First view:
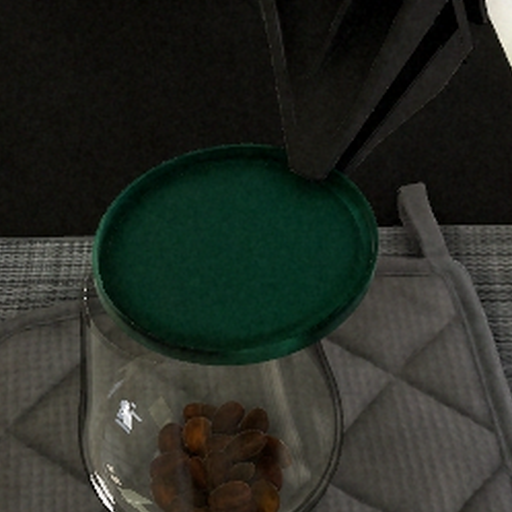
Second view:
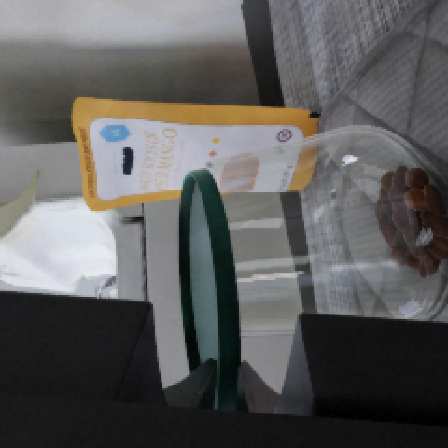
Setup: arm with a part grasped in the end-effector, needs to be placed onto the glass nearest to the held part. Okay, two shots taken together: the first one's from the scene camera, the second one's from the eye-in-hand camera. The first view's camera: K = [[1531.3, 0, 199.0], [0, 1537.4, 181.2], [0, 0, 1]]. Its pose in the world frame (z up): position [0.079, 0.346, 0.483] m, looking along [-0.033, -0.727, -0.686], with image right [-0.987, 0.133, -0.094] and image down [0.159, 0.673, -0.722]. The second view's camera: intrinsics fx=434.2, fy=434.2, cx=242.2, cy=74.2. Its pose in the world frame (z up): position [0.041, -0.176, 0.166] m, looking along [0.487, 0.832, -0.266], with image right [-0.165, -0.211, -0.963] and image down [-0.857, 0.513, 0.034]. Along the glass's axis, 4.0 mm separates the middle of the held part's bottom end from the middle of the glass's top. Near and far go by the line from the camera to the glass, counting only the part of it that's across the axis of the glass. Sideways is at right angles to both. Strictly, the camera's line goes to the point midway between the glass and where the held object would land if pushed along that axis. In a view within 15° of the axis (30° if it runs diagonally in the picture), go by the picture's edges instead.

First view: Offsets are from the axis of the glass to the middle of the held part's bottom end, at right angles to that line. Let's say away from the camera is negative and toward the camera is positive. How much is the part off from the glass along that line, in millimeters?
-5.0 mm

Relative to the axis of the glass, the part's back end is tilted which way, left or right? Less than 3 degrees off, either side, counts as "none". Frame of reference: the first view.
none
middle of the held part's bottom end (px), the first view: [234, 254]
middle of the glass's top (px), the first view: [189, 280]
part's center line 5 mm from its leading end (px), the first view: [232, 243]
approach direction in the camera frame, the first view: [0.09, 0.72, 0.69]
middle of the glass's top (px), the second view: [213, 244]
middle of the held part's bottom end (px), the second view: [210, 283]
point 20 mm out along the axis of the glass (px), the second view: [165, 250]
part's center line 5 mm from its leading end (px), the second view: [197, 285]
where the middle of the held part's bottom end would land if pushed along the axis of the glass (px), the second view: [219, 282]
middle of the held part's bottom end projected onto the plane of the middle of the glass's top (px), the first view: [235, 263]
